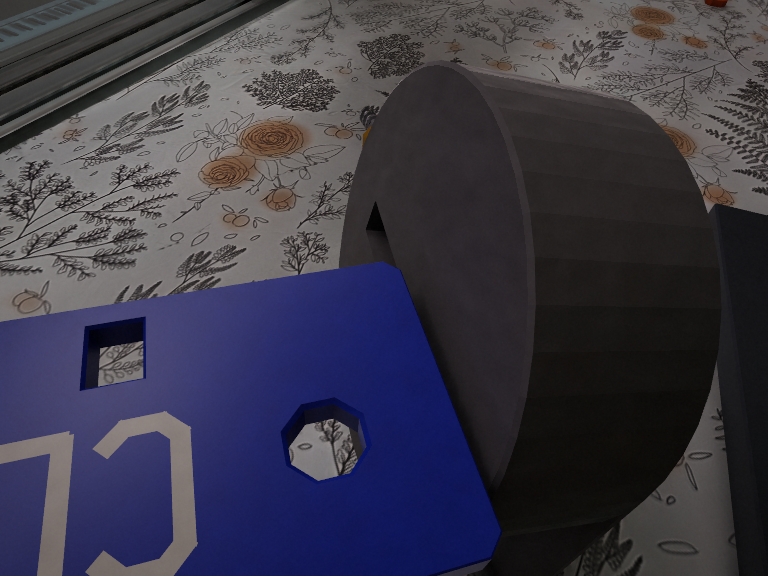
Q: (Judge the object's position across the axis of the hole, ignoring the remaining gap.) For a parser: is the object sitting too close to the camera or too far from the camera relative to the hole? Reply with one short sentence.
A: It is too close to the camera.

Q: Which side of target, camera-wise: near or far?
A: Near.

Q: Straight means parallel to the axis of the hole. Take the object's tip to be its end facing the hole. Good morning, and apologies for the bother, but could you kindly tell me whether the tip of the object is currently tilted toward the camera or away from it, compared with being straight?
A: Toward

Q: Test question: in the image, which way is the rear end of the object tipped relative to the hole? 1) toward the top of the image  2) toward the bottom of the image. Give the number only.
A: 2

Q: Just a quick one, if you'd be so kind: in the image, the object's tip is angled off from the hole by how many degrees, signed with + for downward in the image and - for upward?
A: -10°

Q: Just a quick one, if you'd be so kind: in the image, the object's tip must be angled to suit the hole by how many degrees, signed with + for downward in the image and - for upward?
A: +10°

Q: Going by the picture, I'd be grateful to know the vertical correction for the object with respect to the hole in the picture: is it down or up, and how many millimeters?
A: Up, 18 mm

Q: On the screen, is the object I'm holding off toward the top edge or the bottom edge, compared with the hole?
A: bottom

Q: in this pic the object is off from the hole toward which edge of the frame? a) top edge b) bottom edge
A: b
